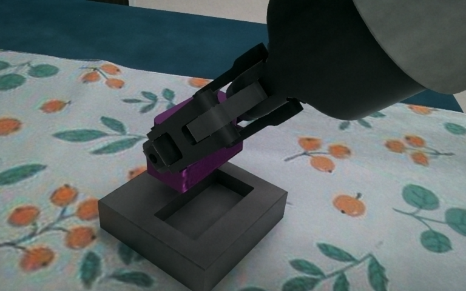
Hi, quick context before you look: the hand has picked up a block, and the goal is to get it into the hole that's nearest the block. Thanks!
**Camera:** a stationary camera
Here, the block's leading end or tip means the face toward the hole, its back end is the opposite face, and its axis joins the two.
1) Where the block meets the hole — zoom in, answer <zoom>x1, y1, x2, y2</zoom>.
<zoom>90, 60, 290, 260</zoom>
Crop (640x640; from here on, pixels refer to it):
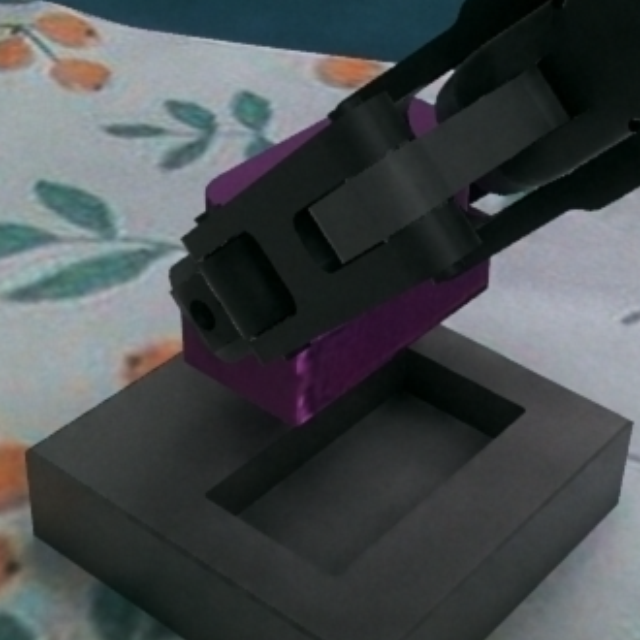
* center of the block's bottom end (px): (342, 322)
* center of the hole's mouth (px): (372, 450)
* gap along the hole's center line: 16.8 mm
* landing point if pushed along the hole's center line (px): (339, 383)
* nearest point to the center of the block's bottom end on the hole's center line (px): (376, 388)

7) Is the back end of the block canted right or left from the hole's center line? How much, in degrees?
1.5° left

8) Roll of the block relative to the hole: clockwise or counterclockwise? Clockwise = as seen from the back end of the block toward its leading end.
clockwise

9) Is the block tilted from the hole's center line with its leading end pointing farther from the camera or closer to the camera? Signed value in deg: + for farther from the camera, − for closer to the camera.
0.3

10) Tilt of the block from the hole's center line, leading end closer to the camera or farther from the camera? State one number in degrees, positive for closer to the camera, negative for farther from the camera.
-0.3

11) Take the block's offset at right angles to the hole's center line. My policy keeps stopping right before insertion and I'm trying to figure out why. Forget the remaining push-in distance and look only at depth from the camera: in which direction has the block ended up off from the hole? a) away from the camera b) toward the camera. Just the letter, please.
a

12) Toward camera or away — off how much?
21.8 mm away from the camera.
